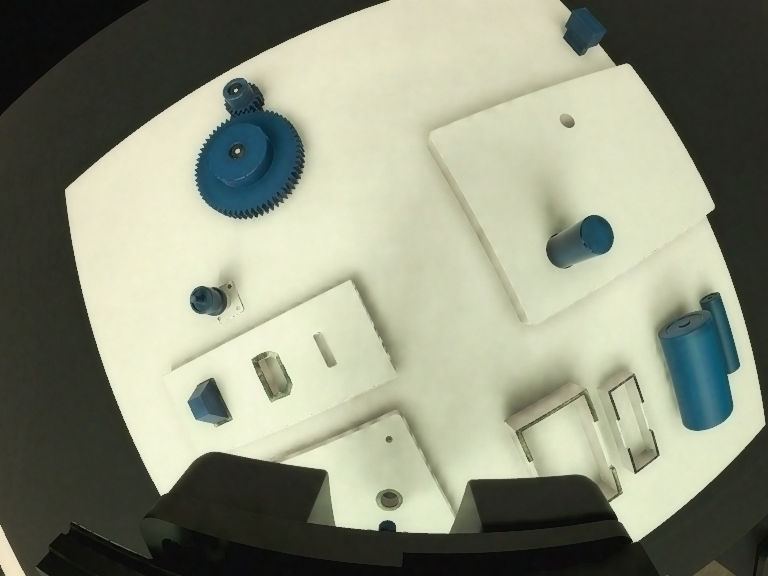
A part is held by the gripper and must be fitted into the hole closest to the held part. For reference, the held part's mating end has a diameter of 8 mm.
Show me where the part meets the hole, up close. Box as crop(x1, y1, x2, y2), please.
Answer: crop(340, 470, 440, 570)
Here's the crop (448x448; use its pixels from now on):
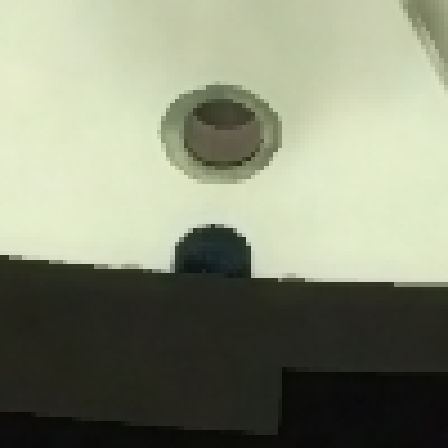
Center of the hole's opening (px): (222, 134)
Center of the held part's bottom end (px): (212, 255)
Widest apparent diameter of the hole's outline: 82 px
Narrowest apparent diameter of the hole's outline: 69 px
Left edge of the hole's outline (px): (181, 131)
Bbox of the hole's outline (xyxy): [181, 99, 263, 168]
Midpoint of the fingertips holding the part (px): (202, 304)
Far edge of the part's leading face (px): (210, 288)
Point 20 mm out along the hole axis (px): (215, 221)
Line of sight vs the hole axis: 27 deg
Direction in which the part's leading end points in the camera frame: [0.04, 0.16, 0.99]
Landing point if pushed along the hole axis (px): (217, 191)
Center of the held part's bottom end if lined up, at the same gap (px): (217, 194)
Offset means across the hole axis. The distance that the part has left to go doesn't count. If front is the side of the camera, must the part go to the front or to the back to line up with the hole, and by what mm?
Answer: To the front, 7.6 mm.
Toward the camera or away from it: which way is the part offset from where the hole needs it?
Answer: Away
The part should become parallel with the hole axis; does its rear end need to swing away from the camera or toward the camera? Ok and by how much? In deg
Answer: Hard to tell from this view: probably between 25 deg toward and 8 deg away. A closer look or another angle would help.
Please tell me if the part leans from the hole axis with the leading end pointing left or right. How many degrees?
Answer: Hard to tell from this view: probably between 21 deg left and 12 deg right. I'd look again from closer, or from another side.
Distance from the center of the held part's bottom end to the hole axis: 7.6 mm
